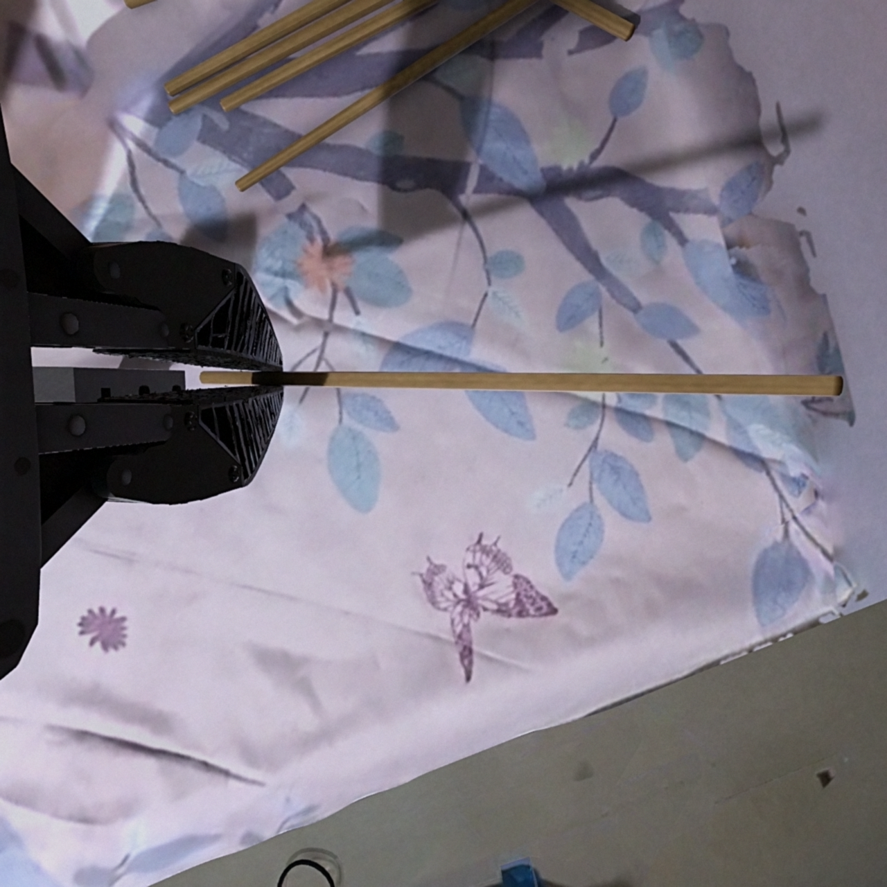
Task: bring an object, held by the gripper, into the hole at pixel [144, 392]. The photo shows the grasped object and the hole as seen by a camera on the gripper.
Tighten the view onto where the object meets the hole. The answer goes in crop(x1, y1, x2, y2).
crop(70, 310, 290, 530)
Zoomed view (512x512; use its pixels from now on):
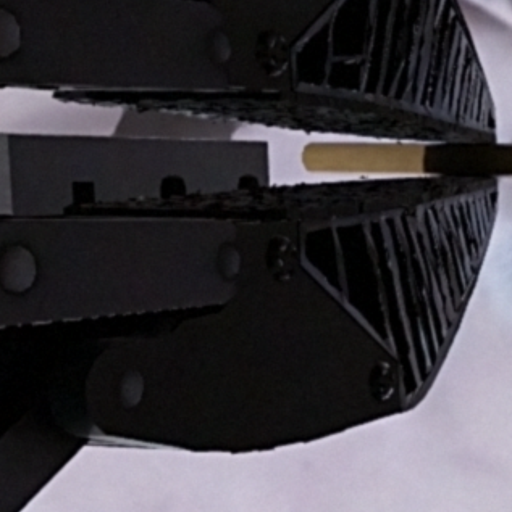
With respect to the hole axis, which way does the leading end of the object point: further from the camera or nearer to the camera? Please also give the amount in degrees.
further, 5 deg
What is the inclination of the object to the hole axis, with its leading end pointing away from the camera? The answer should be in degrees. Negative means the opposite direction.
5
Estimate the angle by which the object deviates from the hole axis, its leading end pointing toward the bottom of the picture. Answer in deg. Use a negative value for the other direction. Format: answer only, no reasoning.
0
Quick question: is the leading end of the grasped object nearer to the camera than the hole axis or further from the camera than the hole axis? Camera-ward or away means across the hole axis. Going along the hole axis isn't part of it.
nearer
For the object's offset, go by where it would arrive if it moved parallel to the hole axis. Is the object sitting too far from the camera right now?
No
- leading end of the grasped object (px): (309, 157)
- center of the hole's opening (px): (173, 192)
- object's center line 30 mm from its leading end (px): (469, 160)
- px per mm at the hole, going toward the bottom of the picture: 5.8
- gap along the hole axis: 31 mm
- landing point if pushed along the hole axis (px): (143, 155)
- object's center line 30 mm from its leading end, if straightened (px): (478, 160)
